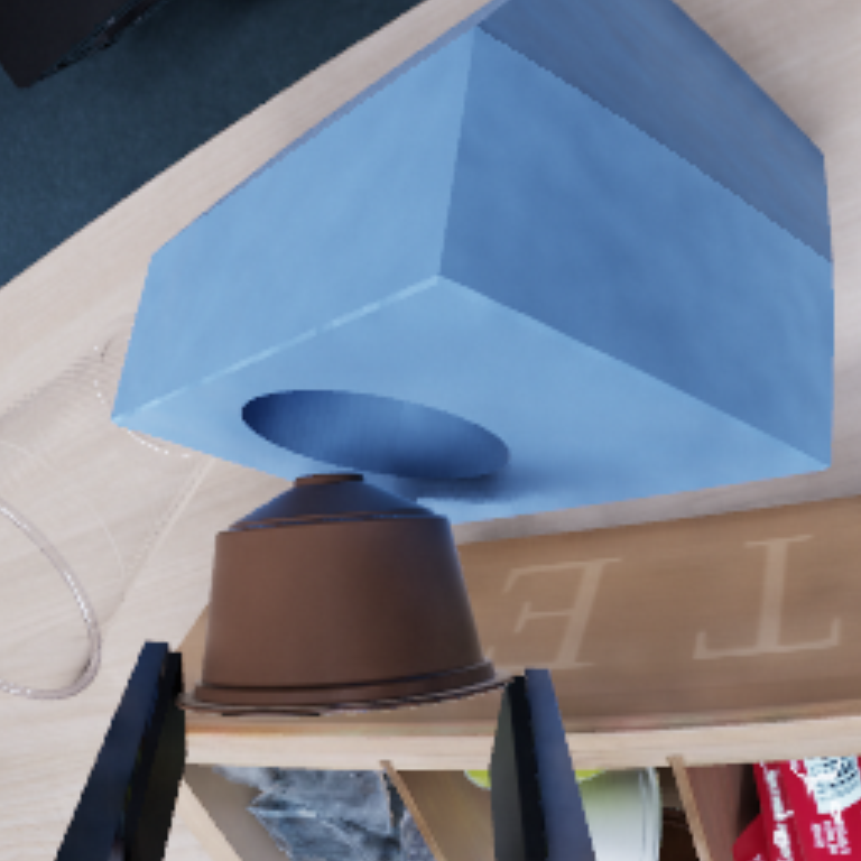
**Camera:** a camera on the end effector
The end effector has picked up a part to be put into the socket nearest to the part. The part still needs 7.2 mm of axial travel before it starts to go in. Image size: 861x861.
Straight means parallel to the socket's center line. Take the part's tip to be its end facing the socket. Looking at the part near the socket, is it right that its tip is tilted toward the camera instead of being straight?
Yes
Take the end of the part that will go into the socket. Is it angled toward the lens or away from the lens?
Toward the lens
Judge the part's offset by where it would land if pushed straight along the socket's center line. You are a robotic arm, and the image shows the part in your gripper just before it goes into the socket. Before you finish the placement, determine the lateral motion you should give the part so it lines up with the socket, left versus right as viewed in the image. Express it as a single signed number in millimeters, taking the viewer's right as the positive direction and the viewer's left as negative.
+6.4 mm
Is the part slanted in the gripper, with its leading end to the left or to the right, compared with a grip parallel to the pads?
Left
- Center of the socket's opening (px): (374, 438)
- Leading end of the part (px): (328, 475)
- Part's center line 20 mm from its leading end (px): (337, 598)
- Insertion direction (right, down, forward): [0.17, -0.94, 0.29]
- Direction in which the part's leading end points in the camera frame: [-0.08, -0.99, 0.14]
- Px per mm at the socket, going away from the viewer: 1.7
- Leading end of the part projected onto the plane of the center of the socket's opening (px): (336, 433)
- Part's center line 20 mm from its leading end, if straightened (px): (306, 595)
